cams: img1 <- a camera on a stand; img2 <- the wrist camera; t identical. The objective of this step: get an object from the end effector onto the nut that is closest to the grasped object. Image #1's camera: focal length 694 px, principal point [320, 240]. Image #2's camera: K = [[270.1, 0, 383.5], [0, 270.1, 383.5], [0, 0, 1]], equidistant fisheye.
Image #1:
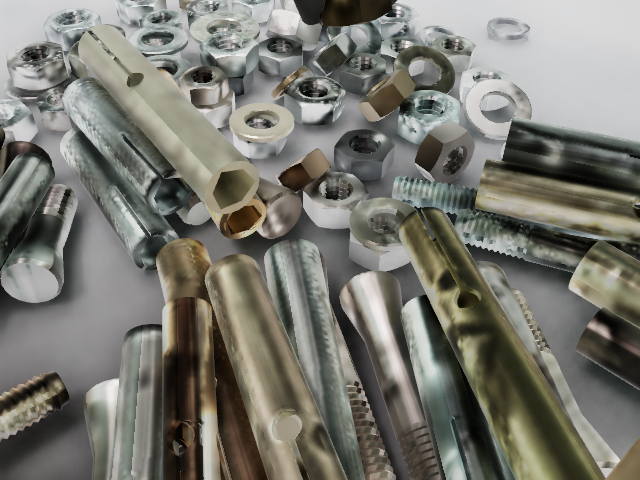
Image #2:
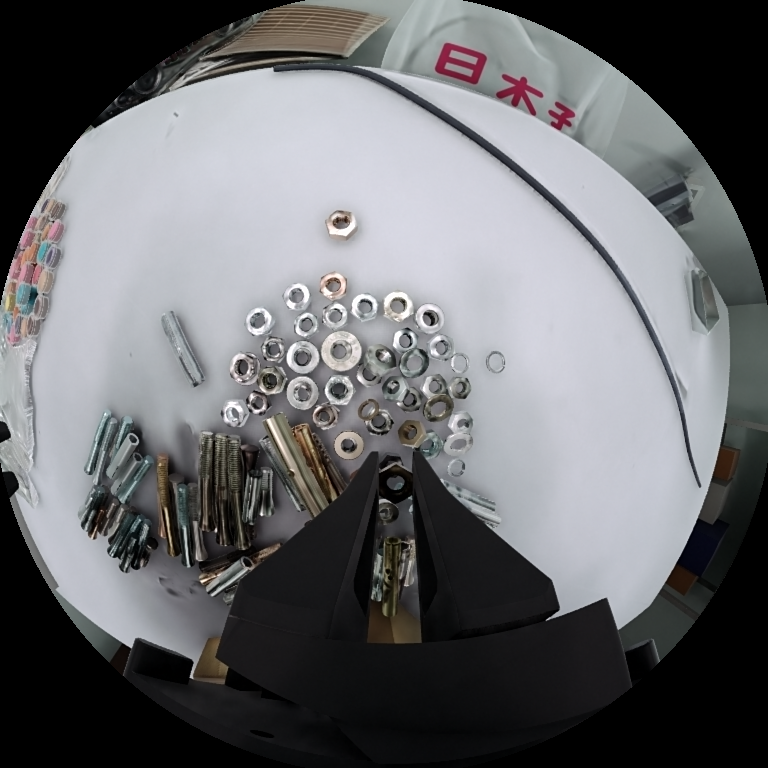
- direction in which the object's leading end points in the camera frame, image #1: [0.17, 0.83, 0.54]
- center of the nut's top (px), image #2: [391, 467]
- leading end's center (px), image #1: [353, 15]
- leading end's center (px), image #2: [395, 481]
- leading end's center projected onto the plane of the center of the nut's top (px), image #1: [348, 132]
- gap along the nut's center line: 0.030 m
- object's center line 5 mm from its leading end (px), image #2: [395, 483]
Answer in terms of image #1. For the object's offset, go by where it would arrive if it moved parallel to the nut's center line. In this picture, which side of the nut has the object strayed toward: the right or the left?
It has strayed toward the left.
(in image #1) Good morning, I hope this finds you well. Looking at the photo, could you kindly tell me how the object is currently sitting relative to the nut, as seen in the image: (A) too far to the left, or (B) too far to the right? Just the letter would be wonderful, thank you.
A
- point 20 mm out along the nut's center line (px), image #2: [397, 482]
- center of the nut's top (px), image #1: [365, 143]
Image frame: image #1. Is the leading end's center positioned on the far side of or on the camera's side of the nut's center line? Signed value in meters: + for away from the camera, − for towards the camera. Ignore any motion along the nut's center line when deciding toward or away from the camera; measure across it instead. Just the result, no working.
0.004
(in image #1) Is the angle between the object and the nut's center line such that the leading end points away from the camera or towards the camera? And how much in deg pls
10° towards
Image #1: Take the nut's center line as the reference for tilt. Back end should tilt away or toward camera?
toward
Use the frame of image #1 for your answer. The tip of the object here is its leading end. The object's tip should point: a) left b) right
a
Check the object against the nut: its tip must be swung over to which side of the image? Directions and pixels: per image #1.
Left
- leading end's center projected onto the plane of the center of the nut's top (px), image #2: [386, 458]
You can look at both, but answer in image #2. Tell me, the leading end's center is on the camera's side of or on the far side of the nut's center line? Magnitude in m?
0.006 m to the camera's side
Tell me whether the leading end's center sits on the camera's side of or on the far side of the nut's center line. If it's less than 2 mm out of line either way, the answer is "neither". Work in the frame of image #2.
camera's side
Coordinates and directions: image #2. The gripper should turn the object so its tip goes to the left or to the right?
So the tip goes to the left.
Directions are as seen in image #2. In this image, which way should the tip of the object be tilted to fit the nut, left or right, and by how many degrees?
Left, 3 degrees
